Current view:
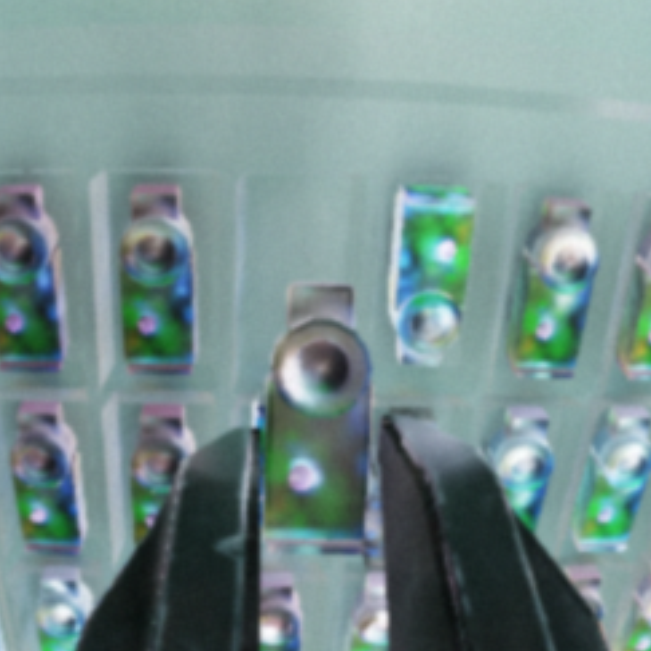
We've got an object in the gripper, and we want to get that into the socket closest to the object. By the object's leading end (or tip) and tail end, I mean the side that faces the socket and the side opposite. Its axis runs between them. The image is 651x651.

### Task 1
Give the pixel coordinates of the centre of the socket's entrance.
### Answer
(297, 290)

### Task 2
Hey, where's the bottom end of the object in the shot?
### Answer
(315, 411)

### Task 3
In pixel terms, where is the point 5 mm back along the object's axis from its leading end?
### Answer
(318, 418)

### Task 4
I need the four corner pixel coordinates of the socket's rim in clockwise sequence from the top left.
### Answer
(236, 172), (369, 176), (350, 395), (231, 393)

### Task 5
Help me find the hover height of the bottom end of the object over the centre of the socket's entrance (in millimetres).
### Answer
39.9 mm

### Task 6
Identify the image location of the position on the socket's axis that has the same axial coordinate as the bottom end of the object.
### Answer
(317, 412)

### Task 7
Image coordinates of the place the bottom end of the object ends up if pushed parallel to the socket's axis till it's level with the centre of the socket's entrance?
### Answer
(295, 289)

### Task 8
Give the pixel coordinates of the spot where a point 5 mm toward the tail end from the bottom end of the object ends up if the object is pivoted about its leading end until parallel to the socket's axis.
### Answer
(319, 432)

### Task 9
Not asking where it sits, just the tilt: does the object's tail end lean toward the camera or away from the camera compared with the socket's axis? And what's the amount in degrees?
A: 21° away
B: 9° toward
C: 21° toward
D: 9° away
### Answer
C

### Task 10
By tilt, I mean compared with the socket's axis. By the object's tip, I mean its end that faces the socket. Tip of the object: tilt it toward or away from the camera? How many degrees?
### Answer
Toward, 21°

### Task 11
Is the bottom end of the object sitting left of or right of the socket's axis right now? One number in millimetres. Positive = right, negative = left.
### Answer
-0.2

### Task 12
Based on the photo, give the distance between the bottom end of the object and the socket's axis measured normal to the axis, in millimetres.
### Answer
0.3 mm
